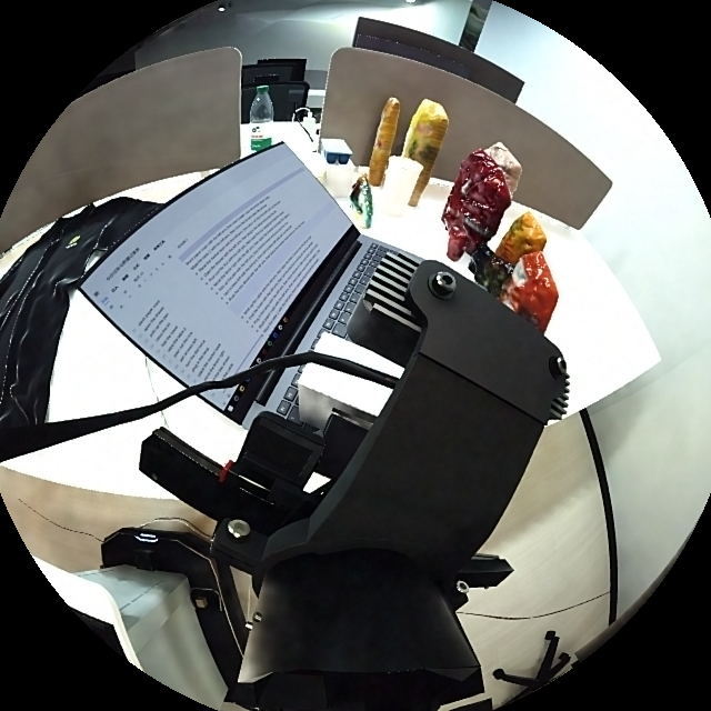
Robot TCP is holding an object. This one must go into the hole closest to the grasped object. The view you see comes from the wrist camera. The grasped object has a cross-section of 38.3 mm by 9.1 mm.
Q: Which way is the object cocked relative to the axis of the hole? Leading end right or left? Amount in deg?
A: Left, 1°
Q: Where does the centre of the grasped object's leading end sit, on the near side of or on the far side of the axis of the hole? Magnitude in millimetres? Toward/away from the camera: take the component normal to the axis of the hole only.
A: Unclear from this view: somewhere between 10.0 mm to the near side and 1.0 mm to the far side. A closer look or another angle would help.
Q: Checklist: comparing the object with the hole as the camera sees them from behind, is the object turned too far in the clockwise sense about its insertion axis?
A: Yes
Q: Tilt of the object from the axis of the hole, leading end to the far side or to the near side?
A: Far side
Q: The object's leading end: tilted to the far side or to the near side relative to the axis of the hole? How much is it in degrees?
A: Far side, 7°
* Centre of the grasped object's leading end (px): (355, 426)
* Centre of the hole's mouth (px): (357, 419)
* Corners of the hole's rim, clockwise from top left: (333, 407), (385, 428), (381, 431), (331, 411)
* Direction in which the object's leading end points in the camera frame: [0.31, -0.73, 0.61]
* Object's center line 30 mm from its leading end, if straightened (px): (339, 466)
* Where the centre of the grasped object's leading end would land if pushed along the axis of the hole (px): (358, 418)
